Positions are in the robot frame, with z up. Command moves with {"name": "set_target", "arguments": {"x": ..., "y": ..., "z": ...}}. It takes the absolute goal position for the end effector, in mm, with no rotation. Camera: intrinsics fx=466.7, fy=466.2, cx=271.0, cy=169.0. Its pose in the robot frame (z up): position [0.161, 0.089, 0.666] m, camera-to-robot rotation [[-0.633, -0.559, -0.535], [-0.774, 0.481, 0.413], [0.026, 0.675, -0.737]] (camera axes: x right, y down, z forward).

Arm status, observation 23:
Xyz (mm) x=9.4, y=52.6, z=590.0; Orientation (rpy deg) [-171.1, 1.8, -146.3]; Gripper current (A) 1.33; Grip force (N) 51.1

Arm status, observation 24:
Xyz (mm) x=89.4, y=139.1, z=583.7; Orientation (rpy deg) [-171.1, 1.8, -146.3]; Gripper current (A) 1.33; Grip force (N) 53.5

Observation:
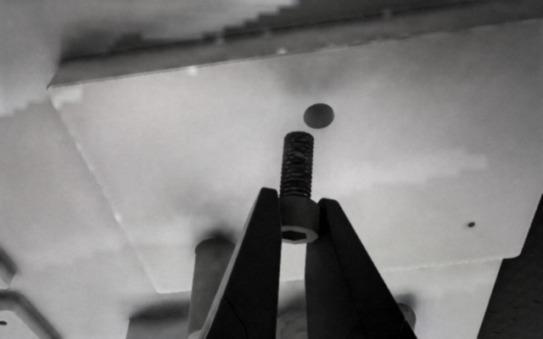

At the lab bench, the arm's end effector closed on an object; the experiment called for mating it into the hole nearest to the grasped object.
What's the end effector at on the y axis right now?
139.1
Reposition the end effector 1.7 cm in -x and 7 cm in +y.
{"name": "set_target", "arguments": {"x": 72.4, "y": 209.1, "z": 583.7}}
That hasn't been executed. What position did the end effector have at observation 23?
x=9.4, y=52.6, z=590.0
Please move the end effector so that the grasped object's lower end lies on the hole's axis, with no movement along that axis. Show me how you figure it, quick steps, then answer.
Now at x=89.4, y=139.1, z=583.7
Move by x=-5.5, y=-4.3, z=0.0
x: 89.4 - 5.5 = 83.9
y: 139.1 - 4.3 = 134.8
z: 583.7 + 0.0 = 583.7
Answer: {"name": "set_target", "arguments": {"x": 83.9, "y": 134.8, "z": 583.7}}
